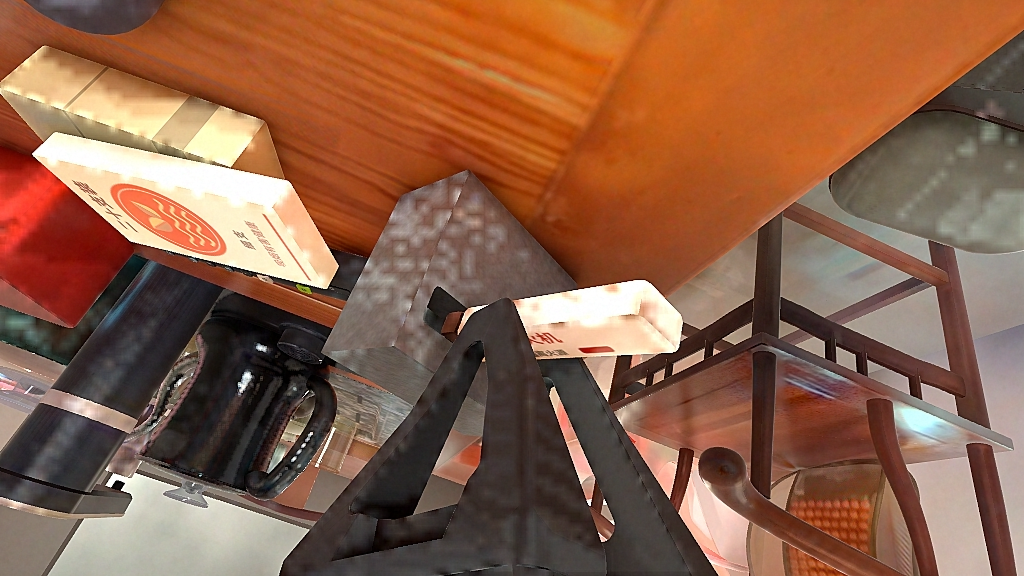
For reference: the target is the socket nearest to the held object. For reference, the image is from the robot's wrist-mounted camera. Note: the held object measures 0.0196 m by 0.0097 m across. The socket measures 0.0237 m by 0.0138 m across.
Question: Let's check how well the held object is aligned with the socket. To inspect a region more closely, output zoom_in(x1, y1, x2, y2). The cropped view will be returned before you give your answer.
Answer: zoom_in(390, 190, 680, 480)
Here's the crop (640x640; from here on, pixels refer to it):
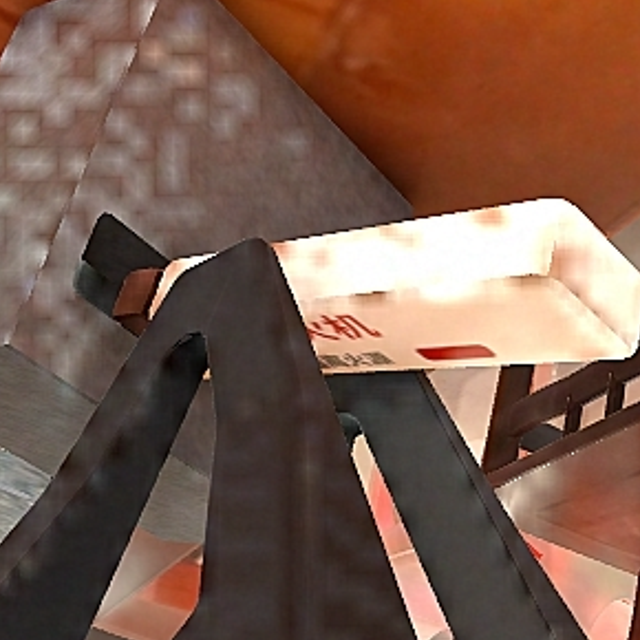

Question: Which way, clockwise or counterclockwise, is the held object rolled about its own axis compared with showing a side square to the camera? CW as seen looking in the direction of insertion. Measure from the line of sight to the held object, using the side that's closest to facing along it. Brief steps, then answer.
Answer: Across its leading end, its midline runs from (148, 353) to (169, 296)
Square to the camera, that would run from (162, 357) to (156, 293)
So it's rolled about 32° clockwise
=> Clockwise

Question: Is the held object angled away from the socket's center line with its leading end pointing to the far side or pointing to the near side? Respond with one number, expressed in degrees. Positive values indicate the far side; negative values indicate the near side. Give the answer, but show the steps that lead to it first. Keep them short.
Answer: If it were straight, the held object would be seen about 44° from end-on
It's seen about 39° from end-on
Its back end leans 44 - 39 = 5° to the near side, so its leading end points to the far side
=> 5

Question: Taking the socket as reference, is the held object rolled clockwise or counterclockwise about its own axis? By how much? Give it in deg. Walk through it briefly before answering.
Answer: Across its leading end, its midline runs from (148, 353) to (169, 296)
Matched to the socket, that would run from (147, 353) to (170, 297)
So it's rolled about 1° counterclockwise
=> 1 degree counterclockwise

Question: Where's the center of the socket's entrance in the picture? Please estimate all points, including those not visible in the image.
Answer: (140, 288)

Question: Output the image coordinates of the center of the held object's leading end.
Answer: (159, 325)

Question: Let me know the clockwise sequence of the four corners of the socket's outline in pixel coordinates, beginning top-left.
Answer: (102, 206), (204, 288), (176, 366), (68, 287)

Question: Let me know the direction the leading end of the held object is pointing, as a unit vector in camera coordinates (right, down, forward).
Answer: [-0.70, 0.13, 0.70]

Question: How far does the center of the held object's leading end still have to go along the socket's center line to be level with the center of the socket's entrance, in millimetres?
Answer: 3.0 mm

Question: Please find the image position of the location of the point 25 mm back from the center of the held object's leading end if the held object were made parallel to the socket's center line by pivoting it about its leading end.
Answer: (289, 313)

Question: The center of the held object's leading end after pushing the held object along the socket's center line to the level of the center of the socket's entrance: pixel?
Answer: (145, 326)

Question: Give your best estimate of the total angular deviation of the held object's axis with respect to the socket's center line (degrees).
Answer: 5

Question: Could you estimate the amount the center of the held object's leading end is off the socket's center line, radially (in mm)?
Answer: 5.7
